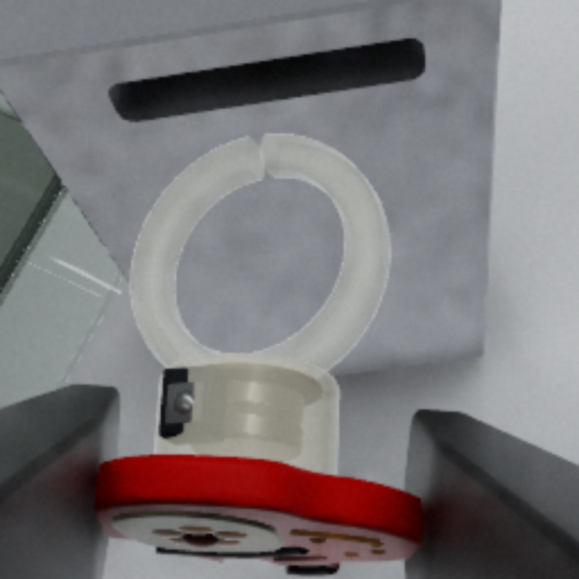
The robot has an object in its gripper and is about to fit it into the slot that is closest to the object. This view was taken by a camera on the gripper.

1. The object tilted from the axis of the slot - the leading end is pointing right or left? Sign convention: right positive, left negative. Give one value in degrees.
+9
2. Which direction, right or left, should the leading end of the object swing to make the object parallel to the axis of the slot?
Left
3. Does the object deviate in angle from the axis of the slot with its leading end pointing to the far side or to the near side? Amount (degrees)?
Far side, 1 deg
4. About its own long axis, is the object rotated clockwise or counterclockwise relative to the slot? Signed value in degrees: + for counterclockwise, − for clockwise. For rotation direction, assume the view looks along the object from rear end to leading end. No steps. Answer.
+17
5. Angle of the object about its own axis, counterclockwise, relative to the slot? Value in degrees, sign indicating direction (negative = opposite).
+17
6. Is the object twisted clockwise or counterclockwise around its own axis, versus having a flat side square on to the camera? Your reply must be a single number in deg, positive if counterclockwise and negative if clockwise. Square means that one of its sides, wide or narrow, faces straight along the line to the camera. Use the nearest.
+26
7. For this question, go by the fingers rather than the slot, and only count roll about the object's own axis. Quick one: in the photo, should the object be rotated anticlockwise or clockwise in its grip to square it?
It should be rotated clockwise in its grip.
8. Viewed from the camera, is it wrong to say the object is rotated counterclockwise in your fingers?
No
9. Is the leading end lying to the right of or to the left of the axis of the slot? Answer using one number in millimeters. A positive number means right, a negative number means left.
-0.9
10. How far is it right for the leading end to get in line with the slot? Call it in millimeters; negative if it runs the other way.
+0.9
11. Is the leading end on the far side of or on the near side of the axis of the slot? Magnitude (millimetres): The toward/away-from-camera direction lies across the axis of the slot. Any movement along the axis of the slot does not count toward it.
Far side, 5.8 mm
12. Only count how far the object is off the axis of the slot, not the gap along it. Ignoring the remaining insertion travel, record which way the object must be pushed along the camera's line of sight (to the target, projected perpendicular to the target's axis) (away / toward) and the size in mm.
Toward, 5.8 mm
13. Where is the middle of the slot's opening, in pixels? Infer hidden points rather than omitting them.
(267, 81)
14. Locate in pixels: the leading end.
(263, 140)
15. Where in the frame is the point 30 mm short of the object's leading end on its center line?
(244, 485)
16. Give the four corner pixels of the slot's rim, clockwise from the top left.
(103, 85), (423, 35), (426, 77), (123, 124)
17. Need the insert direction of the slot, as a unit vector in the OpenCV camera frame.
[-0.09, -0.92, 0.39]
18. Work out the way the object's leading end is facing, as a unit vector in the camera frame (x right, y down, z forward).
[0.06, -0.91, 0.40]
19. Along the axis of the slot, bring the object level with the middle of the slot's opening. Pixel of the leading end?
(260, 114)
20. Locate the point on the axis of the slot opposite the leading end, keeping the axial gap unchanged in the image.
(270, 108)
